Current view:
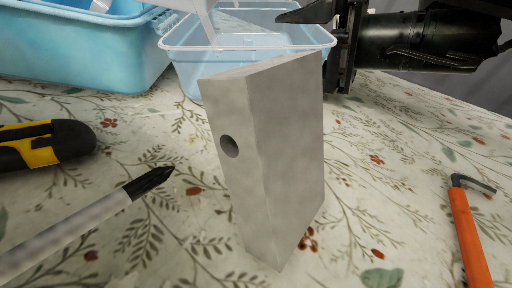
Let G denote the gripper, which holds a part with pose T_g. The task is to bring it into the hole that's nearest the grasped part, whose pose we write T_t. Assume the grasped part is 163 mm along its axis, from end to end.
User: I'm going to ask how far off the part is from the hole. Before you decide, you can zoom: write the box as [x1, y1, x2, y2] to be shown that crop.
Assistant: [80, 20, 290, 230]
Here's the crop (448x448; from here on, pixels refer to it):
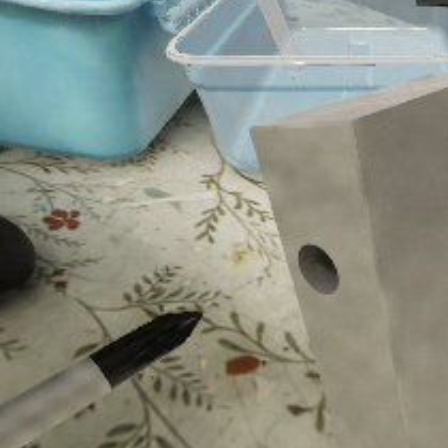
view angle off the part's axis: 71°
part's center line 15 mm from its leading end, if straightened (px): (96, 375)
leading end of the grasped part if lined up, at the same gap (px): (211, 339)
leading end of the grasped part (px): (200, 313)
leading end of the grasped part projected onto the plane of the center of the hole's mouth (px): (312, 246)
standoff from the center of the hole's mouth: 23.6 mm
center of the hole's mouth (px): (317, 269)
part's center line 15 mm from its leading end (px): (96, 375)
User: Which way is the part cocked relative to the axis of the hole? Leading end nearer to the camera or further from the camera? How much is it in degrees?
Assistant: 1° nearer
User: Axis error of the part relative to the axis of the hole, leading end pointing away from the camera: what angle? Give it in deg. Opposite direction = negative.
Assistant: -1
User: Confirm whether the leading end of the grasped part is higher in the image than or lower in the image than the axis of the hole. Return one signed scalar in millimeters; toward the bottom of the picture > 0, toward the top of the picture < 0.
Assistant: -4.2
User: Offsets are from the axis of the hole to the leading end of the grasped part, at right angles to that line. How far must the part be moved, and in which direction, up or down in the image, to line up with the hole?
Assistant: 4.2 mm down
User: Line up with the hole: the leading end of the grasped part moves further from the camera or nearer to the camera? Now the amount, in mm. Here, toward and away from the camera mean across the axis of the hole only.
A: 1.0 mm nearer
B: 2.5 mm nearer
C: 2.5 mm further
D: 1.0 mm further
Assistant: C
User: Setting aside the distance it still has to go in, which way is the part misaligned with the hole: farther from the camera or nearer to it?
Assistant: Nearer
